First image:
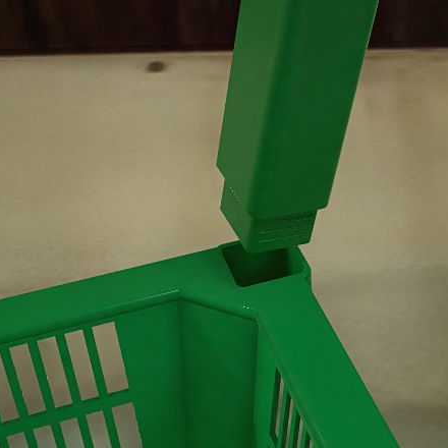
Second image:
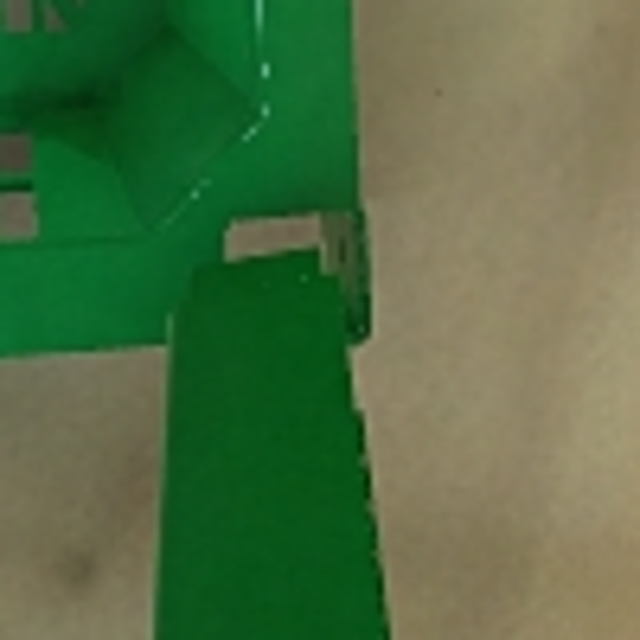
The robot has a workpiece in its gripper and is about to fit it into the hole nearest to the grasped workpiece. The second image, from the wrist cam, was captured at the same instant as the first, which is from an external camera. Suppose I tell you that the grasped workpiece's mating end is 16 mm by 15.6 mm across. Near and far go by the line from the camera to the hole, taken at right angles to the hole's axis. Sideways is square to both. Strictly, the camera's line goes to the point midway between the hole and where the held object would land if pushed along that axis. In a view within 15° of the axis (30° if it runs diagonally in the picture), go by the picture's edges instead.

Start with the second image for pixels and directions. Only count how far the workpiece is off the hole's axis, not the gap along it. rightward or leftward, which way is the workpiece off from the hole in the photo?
leftward
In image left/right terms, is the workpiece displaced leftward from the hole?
Yes
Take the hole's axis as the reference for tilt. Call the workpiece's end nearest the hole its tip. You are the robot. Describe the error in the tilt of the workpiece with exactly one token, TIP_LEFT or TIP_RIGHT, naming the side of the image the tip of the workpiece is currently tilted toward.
TIP_RIGHT
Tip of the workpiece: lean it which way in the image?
Left
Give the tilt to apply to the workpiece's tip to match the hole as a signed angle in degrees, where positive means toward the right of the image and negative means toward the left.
-11°
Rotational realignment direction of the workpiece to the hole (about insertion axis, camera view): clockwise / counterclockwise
clockwise
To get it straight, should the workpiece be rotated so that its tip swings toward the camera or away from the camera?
Away from the camera
